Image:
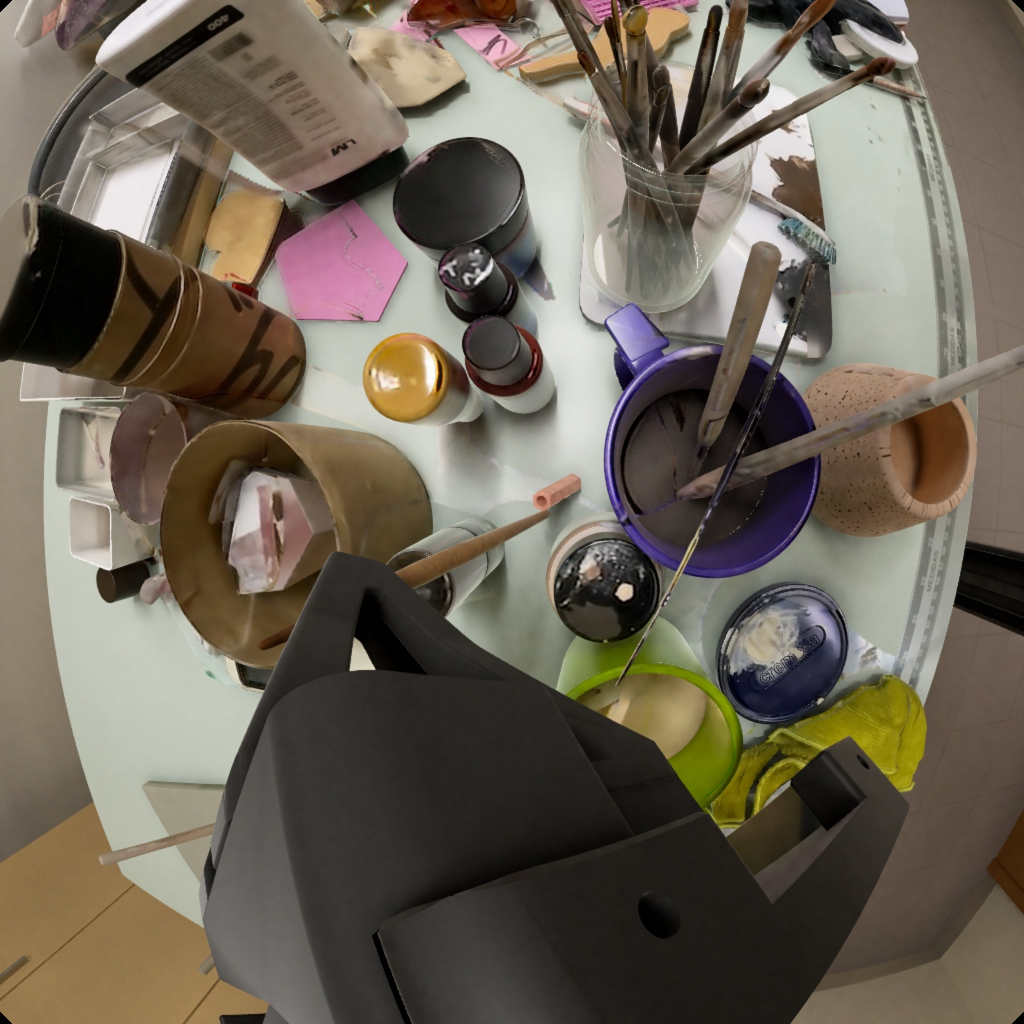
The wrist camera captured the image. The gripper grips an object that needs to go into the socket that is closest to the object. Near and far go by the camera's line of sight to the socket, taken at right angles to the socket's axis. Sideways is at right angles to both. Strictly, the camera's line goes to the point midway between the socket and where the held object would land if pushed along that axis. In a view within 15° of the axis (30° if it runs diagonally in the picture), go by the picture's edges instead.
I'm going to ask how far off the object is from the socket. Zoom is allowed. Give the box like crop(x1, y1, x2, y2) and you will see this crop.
crop(490, 460, 590, 560)
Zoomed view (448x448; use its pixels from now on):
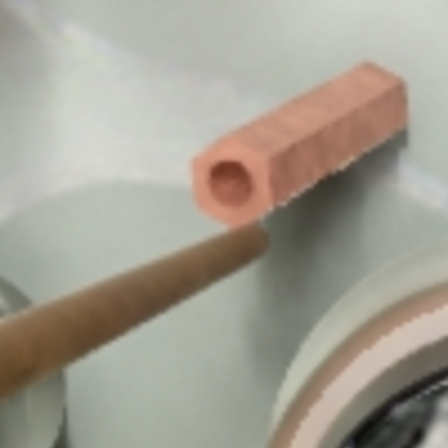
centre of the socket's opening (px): (230, 183)
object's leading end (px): (257, 239)
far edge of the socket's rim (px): (212, 195)
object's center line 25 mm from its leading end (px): (175, 277)
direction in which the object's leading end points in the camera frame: [0.38, -0.14, 0.92]
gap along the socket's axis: 1.4 mm
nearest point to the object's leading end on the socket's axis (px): (225, 187)
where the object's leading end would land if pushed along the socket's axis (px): (263, 235)
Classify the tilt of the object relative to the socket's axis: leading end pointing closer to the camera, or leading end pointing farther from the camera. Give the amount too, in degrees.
9.0° farther
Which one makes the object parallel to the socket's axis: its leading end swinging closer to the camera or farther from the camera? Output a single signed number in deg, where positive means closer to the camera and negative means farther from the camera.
+9.0
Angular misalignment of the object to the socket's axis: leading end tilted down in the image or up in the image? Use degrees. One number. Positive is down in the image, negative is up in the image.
+2.8
